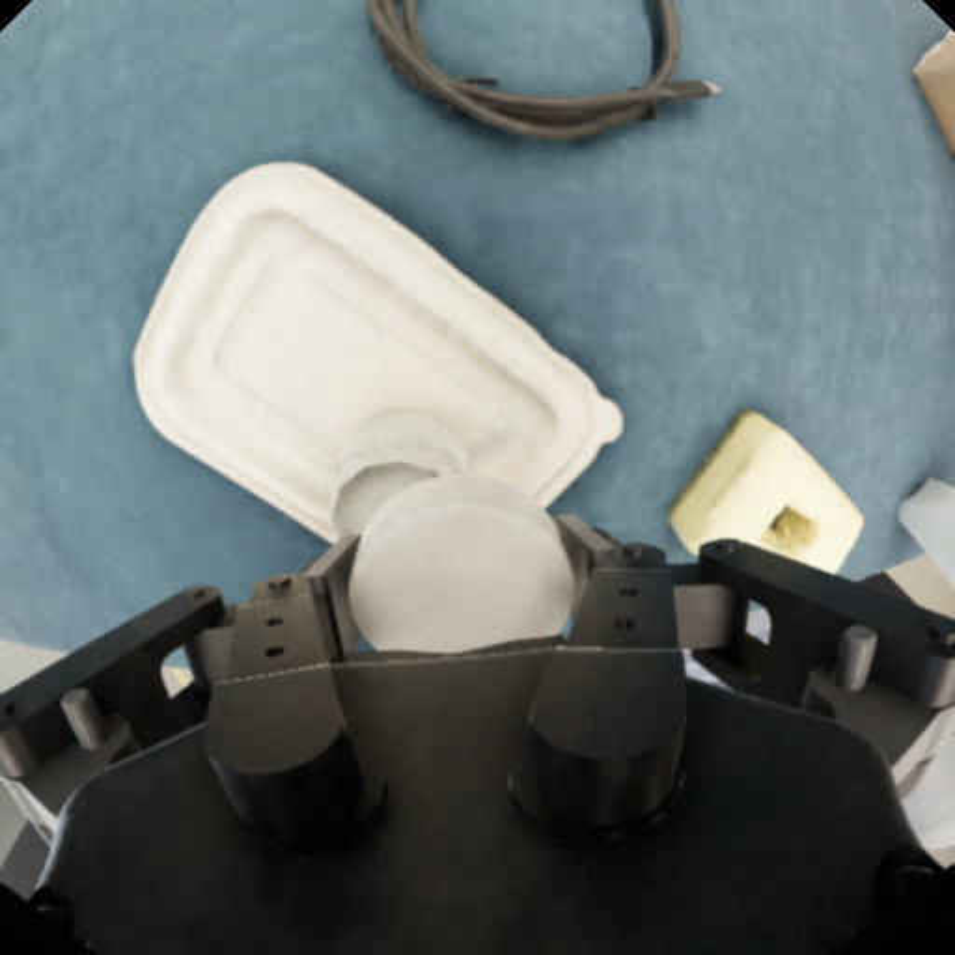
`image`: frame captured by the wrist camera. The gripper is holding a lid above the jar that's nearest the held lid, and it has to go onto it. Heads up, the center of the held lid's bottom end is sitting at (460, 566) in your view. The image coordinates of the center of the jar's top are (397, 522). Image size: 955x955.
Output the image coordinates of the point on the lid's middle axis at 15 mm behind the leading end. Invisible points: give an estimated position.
(462, 604)

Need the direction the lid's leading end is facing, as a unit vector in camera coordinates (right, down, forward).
[-0.06, -0.42, 0.90]

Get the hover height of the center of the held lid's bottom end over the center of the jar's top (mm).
32.9 mm

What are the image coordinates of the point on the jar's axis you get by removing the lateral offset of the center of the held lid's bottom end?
(390, 588)

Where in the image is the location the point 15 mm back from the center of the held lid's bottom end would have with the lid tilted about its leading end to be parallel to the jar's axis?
(463, 606)

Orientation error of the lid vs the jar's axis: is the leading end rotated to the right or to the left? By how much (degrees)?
Right, 1 deg

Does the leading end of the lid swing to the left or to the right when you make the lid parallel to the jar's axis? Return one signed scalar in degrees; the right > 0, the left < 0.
-1

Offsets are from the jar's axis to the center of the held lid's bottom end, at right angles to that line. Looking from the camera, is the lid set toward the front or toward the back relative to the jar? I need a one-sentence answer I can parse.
It is set toward the front.

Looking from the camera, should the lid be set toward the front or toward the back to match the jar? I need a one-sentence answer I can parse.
It should be set toward the back.

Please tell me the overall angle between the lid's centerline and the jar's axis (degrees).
3 deg
